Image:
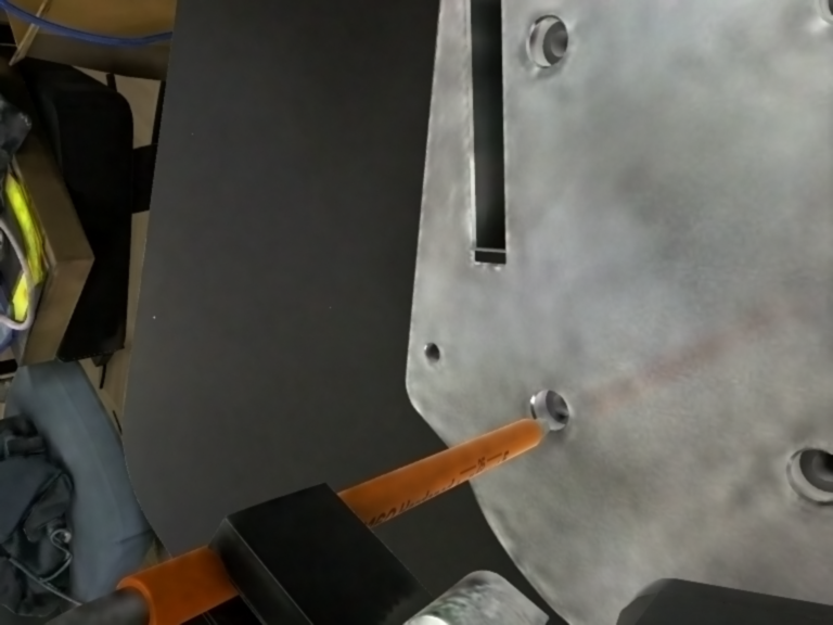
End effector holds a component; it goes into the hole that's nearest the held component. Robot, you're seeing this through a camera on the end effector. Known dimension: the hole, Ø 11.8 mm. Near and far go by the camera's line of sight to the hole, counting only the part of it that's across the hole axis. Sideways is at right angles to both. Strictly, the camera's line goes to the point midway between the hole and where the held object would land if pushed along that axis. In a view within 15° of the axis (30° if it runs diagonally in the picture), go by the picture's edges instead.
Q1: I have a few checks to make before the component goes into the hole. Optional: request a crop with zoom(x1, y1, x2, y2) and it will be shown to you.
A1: zoom(470, 350, 620, 500)
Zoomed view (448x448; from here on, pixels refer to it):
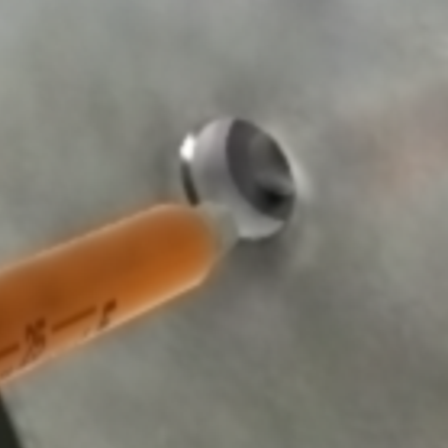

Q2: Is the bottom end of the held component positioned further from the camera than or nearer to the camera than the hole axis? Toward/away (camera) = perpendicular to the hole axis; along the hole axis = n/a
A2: Further

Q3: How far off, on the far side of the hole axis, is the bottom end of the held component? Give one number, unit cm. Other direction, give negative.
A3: 0.18

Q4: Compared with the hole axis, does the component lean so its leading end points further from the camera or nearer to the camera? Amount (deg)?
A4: 18.2° further

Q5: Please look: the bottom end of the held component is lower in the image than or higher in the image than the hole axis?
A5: Lower

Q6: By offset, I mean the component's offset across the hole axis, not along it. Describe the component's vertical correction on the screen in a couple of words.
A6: Move it up

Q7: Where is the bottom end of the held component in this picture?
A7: [218, 226]

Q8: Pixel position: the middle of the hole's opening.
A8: [237, 180]

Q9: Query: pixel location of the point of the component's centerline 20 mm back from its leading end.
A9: [139, 262]

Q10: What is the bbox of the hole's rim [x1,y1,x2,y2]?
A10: [186, 119, 289, 240]

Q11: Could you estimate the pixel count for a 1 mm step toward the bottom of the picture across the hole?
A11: 10.7

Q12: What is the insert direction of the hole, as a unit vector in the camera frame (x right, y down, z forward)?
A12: [0.70, -0.17, 0.69]

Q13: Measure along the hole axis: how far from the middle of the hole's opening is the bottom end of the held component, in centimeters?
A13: 0.33 cm

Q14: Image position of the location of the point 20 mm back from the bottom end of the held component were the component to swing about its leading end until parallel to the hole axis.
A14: [86, 289]

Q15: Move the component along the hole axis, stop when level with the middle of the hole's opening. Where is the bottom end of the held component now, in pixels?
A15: [238, 216]
